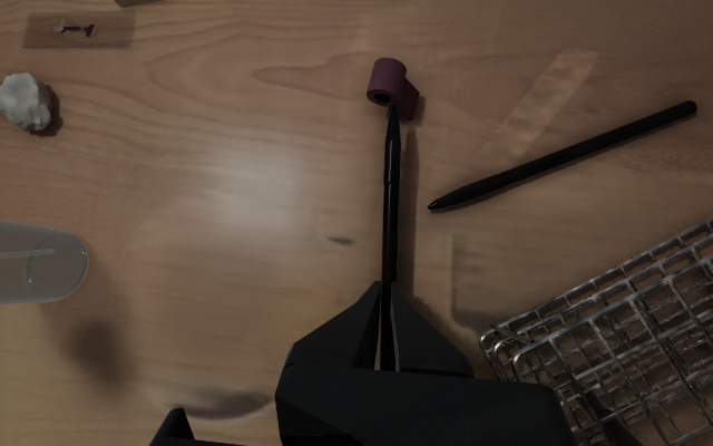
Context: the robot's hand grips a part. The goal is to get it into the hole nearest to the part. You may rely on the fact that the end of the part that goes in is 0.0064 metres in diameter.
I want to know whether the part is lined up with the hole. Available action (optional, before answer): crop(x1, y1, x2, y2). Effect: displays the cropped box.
crop(320, 60, 440, 180)
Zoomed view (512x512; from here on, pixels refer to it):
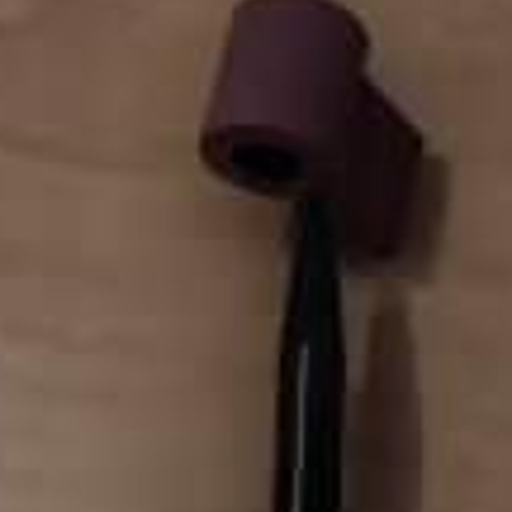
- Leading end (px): [316, 194]
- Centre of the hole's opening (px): [267, 163]
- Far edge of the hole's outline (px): [263, 182]
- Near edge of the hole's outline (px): [271, 144]
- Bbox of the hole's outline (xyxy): [228, 141, 306, 184]
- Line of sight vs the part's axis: 66.0°
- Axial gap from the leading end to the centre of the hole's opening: 2.1 mm
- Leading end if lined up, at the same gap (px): [263, 179]
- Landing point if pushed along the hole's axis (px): [320, 178]
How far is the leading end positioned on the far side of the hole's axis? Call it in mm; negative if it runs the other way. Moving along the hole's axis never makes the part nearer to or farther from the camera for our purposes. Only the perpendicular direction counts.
0.3
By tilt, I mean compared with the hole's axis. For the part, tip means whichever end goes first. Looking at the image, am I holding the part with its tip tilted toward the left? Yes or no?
Yes
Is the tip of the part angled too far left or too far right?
Too far left
